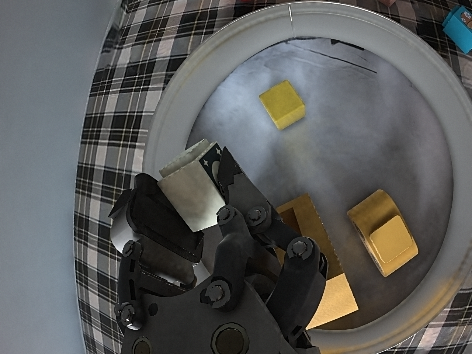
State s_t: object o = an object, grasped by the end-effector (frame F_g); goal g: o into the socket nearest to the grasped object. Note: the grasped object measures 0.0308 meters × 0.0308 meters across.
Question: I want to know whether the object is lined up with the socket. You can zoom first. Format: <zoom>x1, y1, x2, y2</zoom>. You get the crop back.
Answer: <zoom>160, 130, 370, 340</zoom>
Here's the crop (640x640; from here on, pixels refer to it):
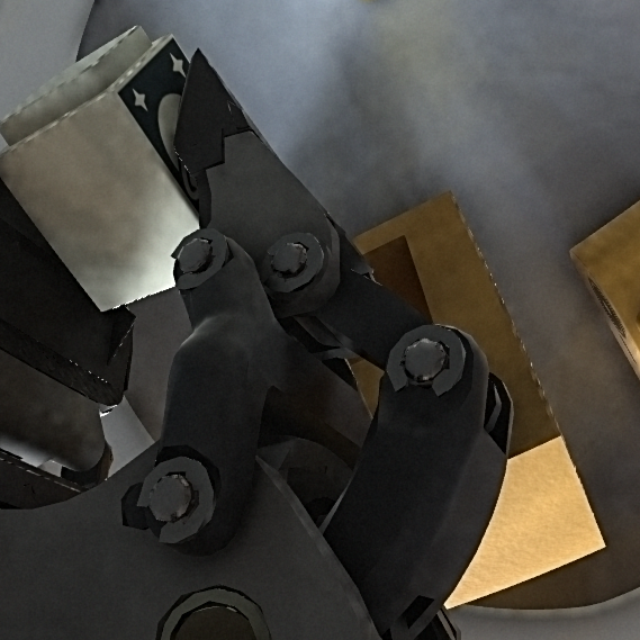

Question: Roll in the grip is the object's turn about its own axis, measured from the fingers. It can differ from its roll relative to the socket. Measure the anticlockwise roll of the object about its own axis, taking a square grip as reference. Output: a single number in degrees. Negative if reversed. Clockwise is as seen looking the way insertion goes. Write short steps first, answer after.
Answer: Across its leading end, its midline runs from (128, 268) to (250, 218)
Square in the fingers, that would run from (125, 275) to (252, 212)
So it's rolled about 10° clockwise
=> -10

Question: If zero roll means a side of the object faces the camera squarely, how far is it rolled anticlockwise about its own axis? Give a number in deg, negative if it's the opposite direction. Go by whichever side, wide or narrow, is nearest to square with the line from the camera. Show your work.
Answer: Across its leading end, its midline runs from (128, 268) to (250, 218)
Square to the camera, that would run from (123, 289) to (249, 200)
So it's rolled about 34° clockwise
=> -34

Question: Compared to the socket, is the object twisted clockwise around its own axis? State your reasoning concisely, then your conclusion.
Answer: Across its leading end, its midline runs from (128, 268) to (250, 218)
Matched to the socket, that would run from (124, 276) to (252, 211)
So it's rolled about 12° clockwise
=> yes

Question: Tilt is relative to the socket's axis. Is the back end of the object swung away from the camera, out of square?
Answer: Yes

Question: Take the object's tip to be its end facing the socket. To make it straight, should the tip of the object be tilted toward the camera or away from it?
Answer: The tip should be tilted 6° away from the camera.

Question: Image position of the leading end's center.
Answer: (186, 245)

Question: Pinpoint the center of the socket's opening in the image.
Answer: (348, 309)

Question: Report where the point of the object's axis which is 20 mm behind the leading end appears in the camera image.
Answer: (130, 164)

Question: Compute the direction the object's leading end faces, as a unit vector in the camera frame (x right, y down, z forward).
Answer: [0.52, 0.81, 0.26]

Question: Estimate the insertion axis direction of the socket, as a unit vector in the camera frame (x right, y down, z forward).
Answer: [0.51, 0.78, 0.36]

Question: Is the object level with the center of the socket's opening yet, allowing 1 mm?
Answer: no

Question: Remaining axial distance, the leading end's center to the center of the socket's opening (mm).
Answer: 32.3 mm

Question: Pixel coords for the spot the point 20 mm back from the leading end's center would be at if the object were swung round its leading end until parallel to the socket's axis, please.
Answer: (129, 168)

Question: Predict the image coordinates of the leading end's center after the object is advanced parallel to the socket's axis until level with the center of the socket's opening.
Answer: (266, 349)

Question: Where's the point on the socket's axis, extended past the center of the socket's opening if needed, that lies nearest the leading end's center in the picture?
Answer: (275, 198)
